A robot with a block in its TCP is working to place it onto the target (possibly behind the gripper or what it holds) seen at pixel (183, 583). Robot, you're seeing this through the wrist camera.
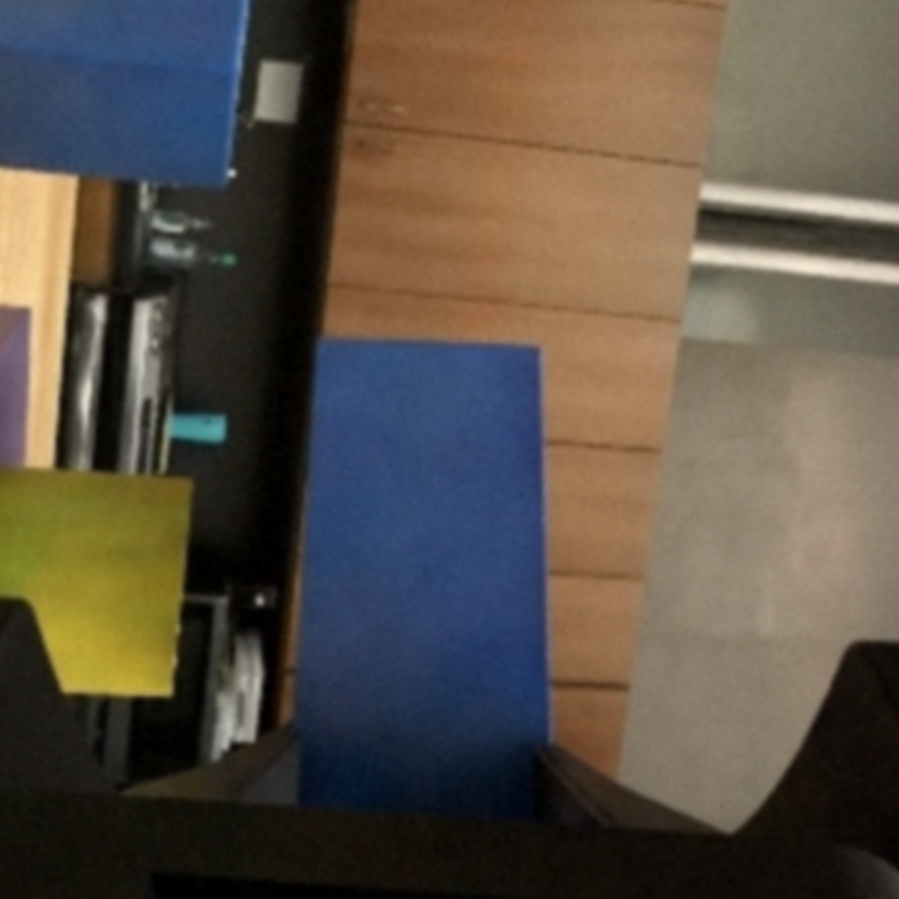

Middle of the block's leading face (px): x=321, y=589
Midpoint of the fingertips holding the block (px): x=410, y=751
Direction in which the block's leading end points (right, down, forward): [-1.00, -0.02, 0.08]
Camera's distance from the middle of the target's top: 19.4 cm
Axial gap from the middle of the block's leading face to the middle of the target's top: 25 mm
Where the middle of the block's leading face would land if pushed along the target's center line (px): x=183, y=582
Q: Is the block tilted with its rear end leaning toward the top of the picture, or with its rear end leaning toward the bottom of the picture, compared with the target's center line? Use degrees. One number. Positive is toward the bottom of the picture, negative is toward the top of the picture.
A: 0
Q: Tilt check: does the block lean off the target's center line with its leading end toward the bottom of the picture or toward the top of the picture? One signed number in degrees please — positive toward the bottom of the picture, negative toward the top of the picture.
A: 0
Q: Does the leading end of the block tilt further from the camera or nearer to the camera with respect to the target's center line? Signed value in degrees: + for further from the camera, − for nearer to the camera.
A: 12
